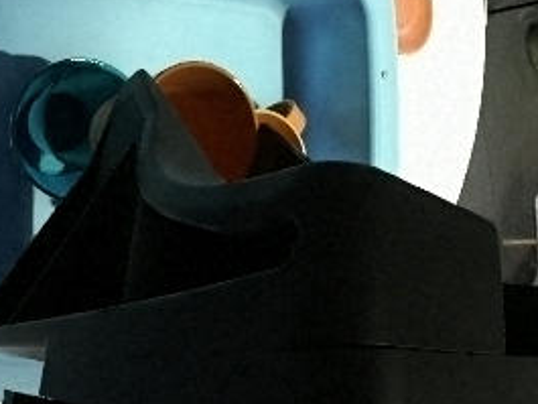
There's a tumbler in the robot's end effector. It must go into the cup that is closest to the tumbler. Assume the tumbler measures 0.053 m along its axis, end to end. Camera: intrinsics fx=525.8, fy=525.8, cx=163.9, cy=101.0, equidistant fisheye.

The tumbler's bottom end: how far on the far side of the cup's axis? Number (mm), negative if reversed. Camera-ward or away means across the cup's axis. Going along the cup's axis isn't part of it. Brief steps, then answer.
Leading end at [127, 136], cup at [94, 118]
Gap along the axis ≈ 6.9 mm
Pushed straight in, it lands at [120, 136]
Its miss has a component of 24.8 px away from the camera
Scale that way ≈ 2.49 px/mm
Offset = 24.8 / 2.49 = 10.0 mm
=> 10.0

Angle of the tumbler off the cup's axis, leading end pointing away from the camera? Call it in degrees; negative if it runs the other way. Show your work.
Leading end at [127, 136]
50 mm back along its center line: [196, 133]
If it were straight, that would be at [195, 135]
The difference has a component of 1.4 px away from the camera
At about 3.07 px/mm, that's 1.4 / 3.07 = 0.5 mm
Its rear end leans asin(0.5 / 50) = 1° that way, so its leading end points toward the camera
=> -1

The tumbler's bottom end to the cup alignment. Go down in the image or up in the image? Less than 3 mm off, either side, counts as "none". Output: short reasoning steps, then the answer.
Leading end at [127, 136], cup at [94, 118]
Gap along the axis ≈ 6.9 mm
Pushed straight in, it lands at [120, 136]
Its miss has a component of 19.1 px down in the image
Scale that way ≈ 2.66 px/mm
Offset = 19.1 / 2.66 = 7.2 mm
=> up

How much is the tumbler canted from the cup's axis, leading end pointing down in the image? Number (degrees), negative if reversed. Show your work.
Leading end at [127, 136]
50 mm back along its center line: [196, 133]
If it were straight, that would be at [195, 135]
The difference has a component of 2.0 px up in the image
At about 3.54 px/mm, that's 2.0 / 3.54 = 0.6 mm
Its rear end leans asin(0.6 / 50) = 1° that way, so its leading end points down in the image
=> 1
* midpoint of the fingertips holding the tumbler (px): [195, 103]
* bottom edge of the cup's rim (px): [97, 169]
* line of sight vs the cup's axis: 19°
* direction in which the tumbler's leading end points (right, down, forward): [-0.45, 0.07, 0.89]
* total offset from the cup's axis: 12.3 mm
